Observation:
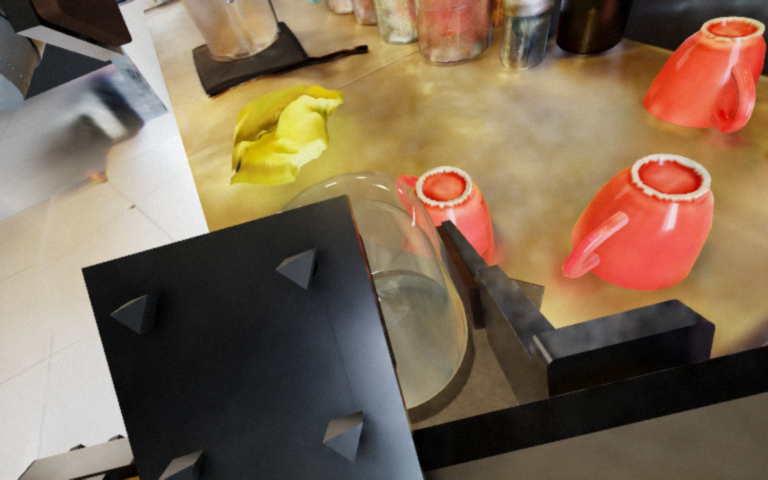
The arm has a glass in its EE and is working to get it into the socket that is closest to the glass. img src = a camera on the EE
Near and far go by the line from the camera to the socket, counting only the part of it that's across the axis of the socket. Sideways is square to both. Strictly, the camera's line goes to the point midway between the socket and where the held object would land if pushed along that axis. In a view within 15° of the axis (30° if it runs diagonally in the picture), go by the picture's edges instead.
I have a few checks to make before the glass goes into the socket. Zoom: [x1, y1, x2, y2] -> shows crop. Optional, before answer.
[250, 190, 540, 480]
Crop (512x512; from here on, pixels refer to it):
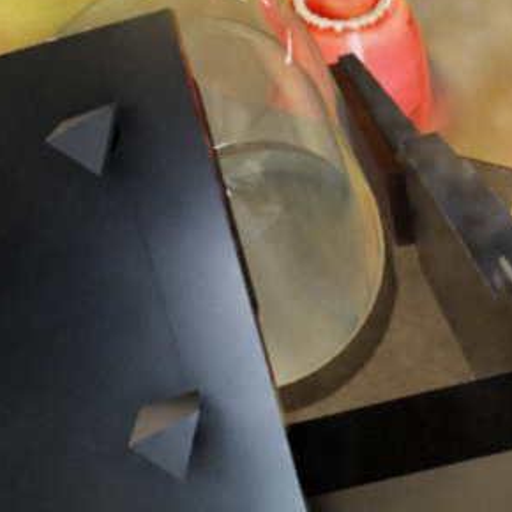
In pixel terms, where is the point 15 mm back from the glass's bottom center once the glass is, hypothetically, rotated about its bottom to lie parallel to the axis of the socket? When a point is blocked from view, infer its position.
(237, 224)
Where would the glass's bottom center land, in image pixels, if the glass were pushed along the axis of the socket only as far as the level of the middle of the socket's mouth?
(250, 252)
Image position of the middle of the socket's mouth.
(257, 265)
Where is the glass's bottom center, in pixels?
(248, 247)
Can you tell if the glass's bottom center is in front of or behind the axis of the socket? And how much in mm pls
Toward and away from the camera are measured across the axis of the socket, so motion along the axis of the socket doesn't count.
Behind, 5 mm
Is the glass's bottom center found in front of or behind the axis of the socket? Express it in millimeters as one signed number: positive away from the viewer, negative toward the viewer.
+5
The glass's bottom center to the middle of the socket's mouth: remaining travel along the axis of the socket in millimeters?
3 mm
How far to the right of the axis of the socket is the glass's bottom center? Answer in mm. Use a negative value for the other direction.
-1
